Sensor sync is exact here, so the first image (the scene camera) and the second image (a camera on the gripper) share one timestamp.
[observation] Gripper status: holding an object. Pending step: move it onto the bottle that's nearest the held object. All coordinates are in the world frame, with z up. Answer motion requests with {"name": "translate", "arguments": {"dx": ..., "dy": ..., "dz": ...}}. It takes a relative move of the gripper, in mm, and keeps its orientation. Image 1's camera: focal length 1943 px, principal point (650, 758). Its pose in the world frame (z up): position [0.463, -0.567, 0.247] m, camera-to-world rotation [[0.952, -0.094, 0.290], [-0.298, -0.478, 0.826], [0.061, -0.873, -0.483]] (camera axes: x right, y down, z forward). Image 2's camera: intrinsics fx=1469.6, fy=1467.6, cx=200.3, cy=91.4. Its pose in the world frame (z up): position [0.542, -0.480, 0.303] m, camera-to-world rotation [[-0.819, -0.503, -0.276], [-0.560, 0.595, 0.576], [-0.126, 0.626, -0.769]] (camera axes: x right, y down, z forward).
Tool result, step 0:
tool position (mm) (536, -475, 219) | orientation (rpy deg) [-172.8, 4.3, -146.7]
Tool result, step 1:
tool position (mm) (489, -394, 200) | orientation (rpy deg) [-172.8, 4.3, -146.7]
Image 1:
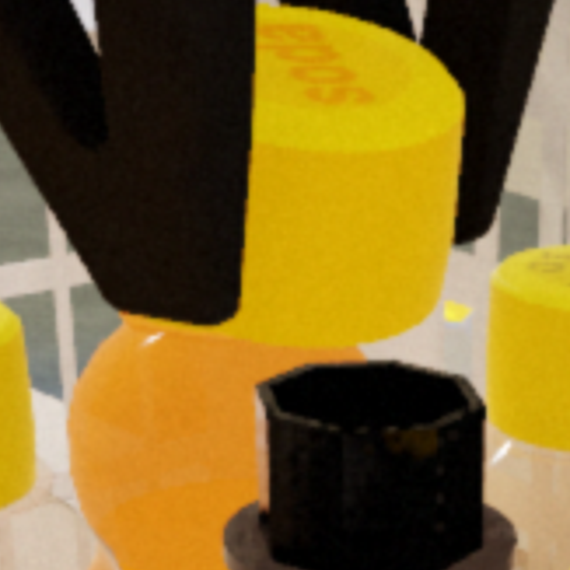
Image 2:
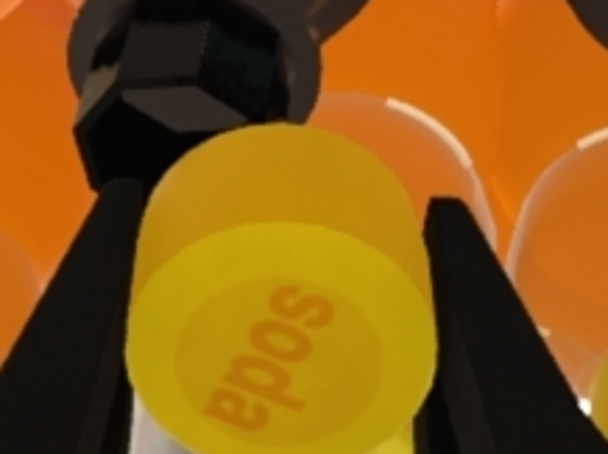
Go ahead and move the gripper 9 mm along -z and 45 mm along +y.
{"name": "translate", "arguments": {"dx": 0, "dy": 45, "dz": -9}}
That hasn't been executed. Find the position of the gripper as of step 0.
(536, -475, 219)
